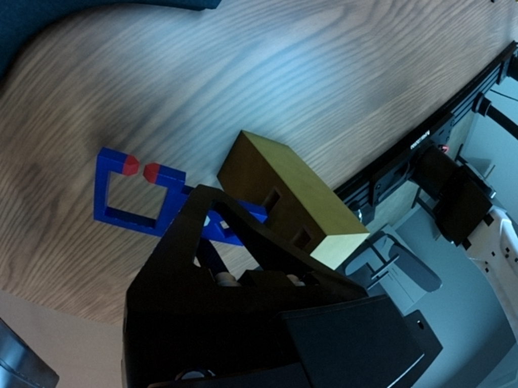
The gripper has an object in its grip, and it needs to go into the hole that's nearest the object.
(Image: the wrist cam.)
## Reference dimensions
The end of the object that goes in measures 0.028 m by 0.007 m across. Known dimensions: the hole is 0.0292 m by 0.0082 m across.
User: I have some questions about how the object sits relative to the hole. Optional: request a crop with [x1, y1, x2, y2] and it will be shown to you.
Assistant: [70, 100, 320, 350]
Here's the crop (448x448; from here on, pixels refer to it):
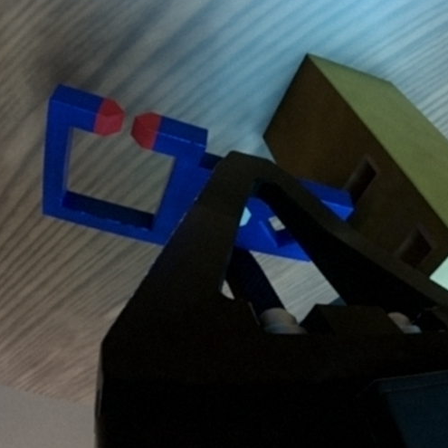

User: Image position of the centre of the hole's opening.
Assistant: (347, 198)

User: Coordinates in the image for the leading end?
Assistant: (328, 229)

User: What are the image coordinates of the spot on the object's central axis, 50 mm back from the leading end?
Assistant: (170, 190)

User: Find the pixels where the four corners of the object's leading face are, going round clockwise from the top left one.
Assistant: (349, 192), (353, 209), (309, 263), (307, 246)

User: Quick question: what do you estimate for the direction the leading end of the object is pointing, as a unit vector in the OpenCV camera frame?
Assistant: [0.85, 0.26, 0.45]

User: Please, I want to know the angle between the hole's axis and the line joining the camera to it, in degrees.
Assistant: 48.4°

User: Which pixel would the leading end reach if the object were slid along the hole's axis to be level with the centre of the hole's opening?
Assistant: (345, 229)

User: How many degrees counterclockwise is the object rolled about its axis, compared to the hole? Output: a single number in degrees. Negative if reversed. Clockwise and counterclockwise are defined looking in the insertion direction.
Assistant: -6.0

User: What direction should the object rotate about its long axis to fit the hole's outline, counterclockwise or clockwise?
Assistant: counterclockwise

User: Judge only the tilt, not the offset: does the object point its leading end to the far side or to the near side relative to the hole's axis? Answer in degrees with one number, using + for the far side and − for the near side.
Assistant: -11.5

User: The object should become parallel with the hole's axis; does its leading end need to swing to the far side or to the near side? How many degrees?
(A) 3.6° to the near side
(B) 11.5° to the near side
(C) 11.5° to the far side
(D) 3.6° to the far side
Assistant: C

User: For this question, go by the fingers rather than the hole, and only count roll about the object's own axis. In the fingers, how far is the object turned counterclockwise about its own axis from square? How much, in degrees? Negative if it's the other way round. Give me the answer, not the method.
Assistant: -6.6

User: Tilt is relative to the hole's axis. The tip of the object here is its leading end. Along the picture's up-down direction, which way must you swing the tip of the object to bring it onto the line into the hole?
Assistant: Upward

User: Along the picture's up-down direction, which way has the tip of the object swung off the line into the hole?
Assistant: Downward
